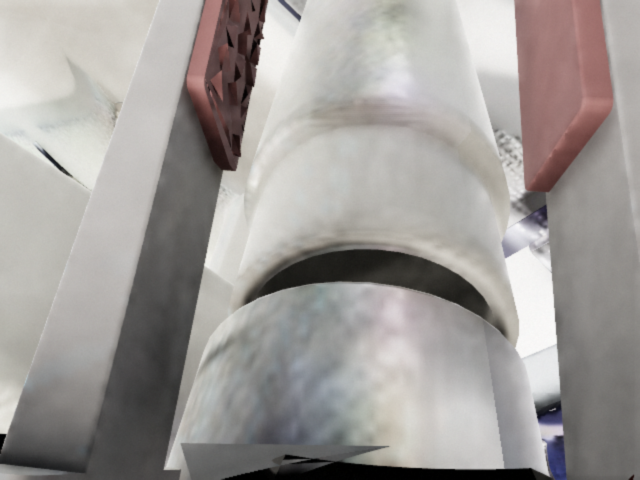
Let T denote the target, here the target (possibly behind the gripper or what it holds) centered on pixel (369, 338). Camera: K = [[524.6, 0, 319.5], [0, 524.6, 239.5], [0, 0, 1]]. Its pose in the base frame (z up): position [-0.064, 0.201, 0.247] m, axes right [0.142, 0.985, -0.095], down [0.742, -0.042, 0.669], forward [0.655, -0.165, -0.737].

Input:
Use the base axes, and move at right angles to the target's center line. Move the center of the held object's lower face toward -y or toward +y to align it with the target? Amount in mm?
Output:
+y, 2.7 mm

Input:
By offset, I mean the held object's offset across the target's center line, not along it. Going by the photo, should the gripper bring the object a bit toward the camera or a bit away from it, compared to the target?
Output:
A bit toward the camera, 12.9 mm.

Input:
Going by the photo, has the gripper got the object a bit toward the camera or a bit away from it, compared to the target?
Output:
A bit away from the camera, 12.9 mm.

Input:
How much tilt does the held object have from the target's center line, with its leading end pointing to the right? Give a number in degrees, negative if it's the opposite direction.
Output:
1

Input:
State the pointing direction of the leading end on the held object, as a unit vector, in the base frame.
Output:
[0.00, 0.01, -1.00]

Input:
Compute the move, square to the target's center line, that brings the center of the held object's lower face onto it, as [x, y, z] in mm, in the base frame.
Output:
[-12.7, 2.7, 0.0]

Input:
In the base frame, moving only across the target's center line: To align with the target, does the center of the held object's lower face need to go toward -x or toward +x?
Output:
-x
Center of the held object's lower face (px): (360, 389)
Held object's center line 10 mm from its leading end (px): (357, 436)
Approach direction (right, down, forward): [0.10, -0.67, 0.74]
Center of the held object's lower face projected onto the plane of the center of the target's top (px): (361, 377)
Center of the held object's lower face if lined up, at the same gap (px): (368, 351)
